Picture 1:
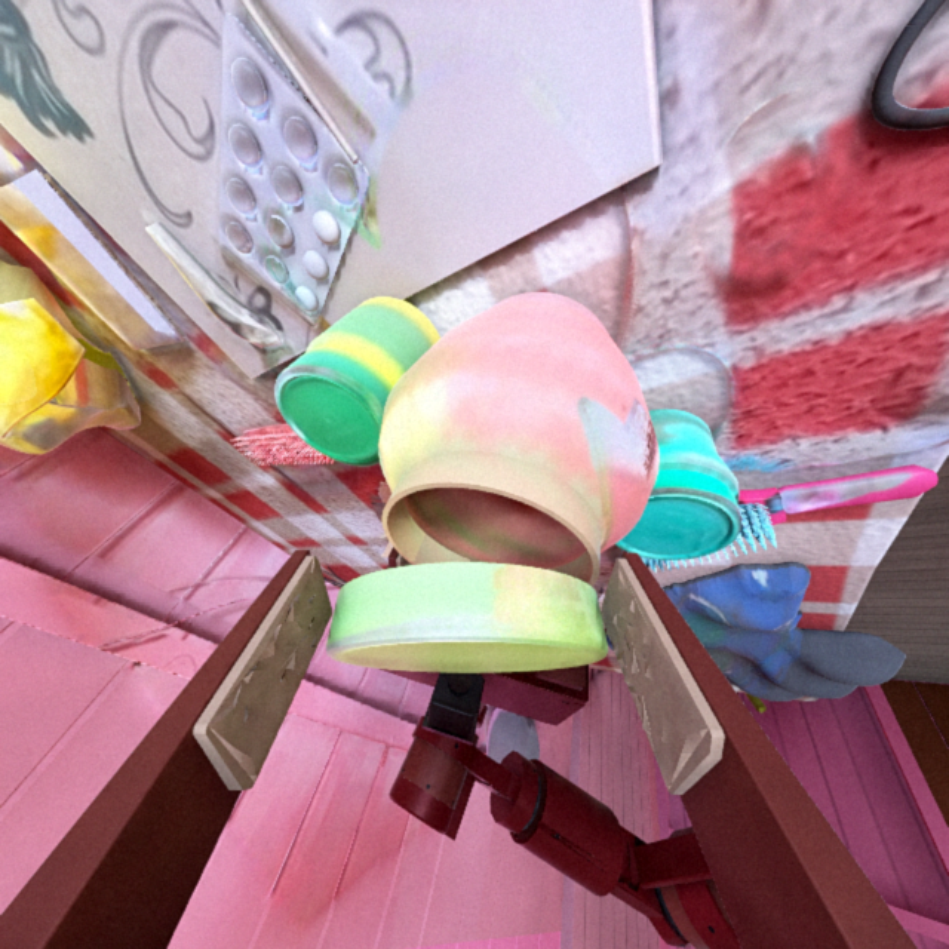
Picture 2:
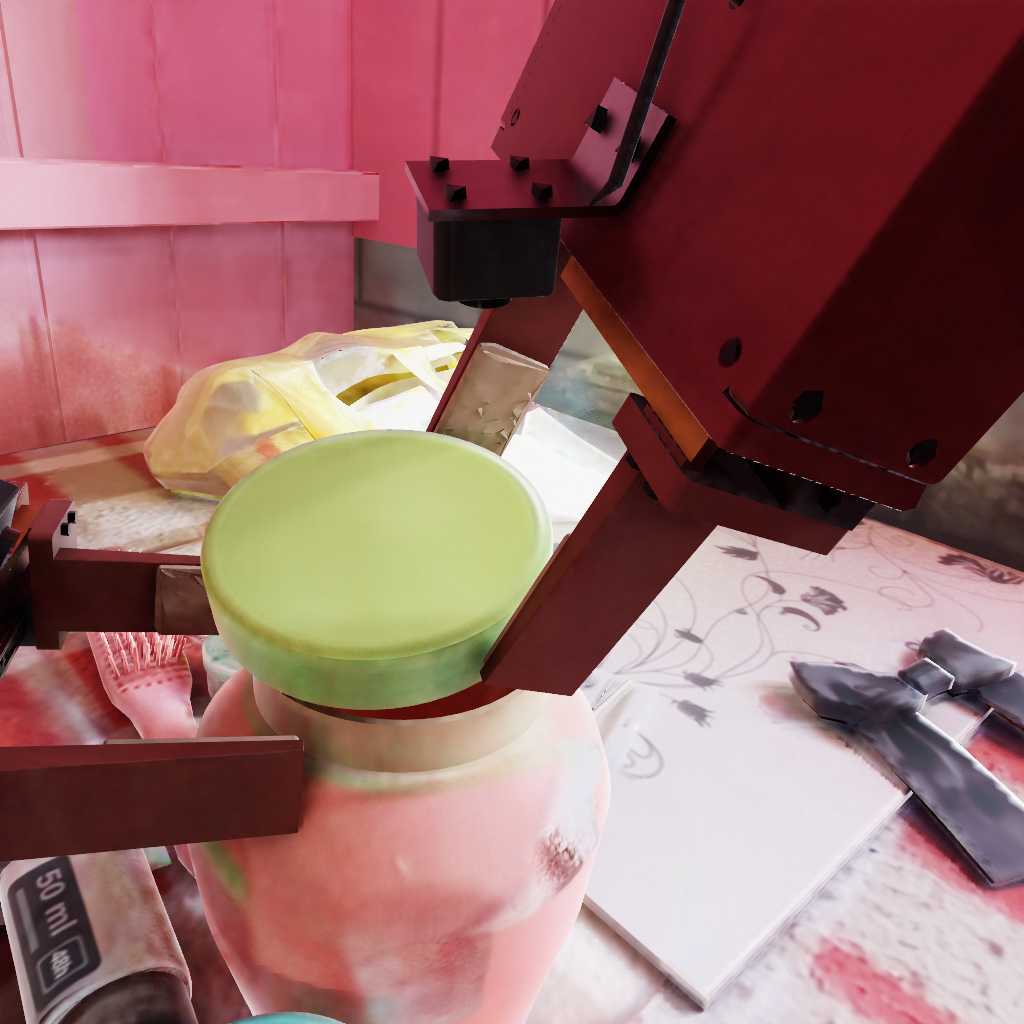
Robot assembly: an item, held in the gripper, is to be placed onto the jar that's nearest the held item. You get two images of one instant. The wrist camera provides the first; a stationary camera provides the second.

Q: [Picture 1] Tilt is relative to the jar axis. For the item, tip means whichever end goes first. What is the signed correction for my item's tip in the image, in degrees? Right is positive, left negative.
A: 16°

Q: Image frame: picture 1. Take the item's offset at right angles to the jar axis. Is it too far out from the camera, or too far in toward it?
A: Too far out from the camera, 5.7 mm.

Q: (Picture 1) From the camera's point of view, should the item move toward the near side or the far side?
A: Toward the near side.

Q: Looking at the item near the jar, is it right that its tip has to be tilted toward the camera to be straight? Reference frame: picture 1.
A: No
